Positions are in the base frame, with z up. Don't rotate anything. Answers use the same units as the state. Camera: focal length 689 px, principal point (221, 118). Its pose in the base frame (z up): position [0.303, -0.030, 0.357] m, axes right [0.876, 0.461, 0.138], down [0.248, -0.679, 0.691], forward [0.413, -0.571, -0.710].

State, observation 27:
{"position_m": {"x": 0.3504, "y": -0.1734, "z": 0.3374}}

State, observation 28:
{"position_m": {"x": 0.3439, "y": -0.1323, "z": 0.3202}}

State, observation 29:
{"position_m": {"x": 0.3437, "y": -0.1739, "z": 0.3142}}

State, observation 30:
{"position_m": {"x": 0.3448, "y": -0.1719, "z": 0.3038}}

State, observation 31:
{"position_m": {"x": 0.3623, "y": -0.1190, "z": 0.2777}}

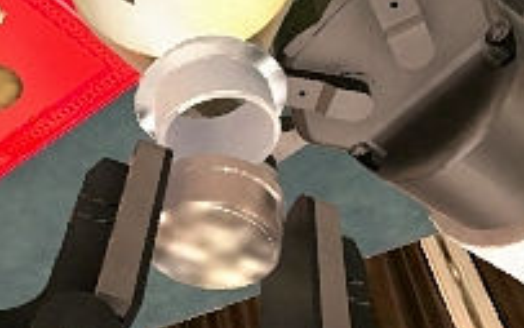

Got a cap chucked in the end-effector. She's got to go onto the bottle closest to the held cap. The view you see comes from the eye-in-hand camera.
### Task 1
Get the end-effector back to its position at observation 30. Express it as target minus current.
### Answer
{"x": -0.0175, "y": -0.0529, "z": 0.0261}

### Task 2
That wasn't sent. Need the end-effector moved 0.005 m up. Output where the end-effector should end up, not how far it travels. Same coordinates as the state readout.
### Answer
{"x": 0.3623, "y": -0.1190, "z": 0.2827}
